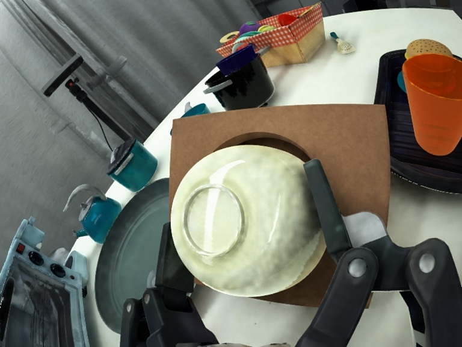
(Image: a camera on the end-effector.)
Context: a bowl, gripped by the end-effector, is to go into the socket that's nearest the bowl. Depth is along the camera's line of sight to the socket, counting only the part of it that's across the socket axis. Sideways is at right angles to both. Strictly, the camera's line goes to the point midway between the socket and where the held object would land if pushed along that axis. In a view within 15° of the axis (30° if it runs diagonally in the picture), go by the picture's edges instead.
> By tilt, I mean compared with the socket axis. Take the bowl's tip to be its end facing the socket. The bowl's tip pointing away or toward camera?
toward
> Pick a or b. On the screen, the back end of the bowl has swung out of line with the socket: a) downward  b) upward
b
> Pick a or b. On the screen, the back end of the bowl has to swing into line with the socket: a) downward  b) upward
a
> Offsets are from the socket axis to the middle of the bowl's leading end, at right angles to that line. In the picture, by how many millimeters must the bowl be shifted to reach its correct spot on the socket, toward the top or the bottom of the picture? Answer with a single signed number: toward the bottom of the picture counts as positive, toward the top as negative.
-10.5 mm
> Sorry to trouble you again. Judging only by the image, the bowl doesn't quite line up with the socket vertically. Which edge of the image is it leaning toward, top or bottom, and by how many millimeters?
Bottom, 10.5 mm
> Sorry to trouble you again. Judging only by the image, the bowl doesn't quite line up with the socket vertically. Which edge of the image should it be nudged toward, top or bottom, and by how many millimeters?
Top, 10.5 mm
